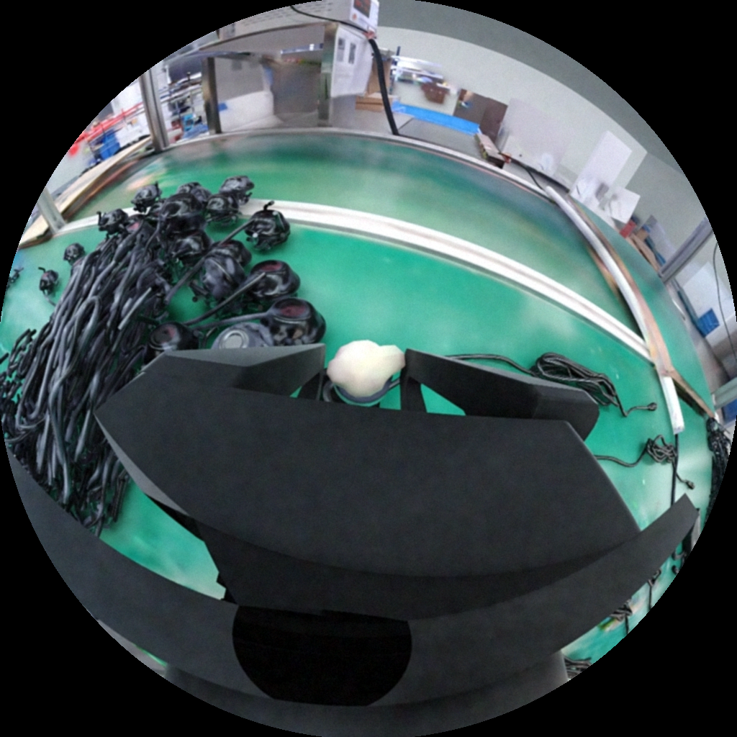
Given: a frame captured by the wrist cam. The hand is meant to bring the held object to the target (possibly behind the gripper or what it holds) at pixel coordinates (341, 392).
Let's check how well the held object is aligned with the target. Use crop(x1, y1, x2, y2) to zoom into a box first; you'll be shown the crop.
crop(300, 320, 410, 430)
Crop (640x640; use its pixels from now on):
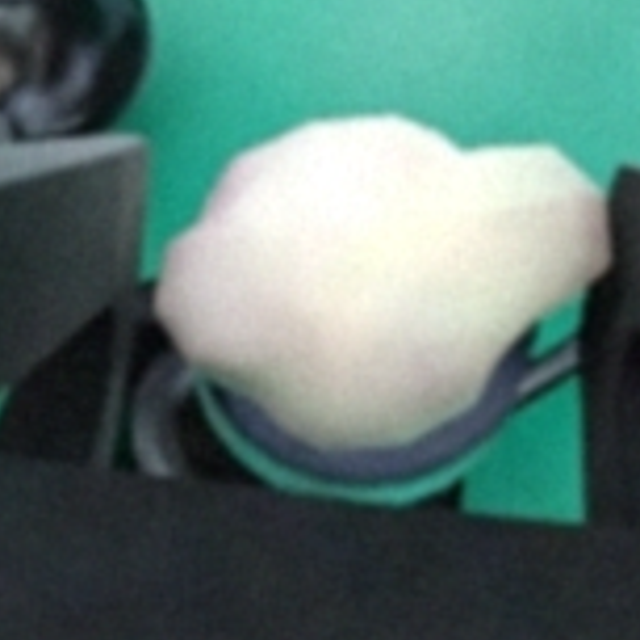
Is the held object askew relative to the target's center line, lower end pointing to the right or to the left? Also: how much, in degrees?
0°
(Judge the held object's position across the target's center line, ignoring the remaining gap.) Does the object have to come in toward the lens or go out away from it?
in
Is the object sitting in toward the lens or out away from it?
out
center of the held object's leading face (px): (357, 345)
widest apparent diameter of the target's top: 227 px
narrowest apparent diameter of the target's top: 212 px
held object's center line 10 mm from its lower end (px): (370, 289)
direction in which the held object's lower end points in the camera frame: [-0.11, 0.41, 0.90]
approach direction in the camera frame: [-0.12, 0.43, 0.90]
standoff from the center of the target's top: 13.4 mm
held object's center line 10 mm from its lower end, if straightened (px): (371, 287)
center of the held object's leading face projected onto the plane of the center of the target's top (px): (342, 408)
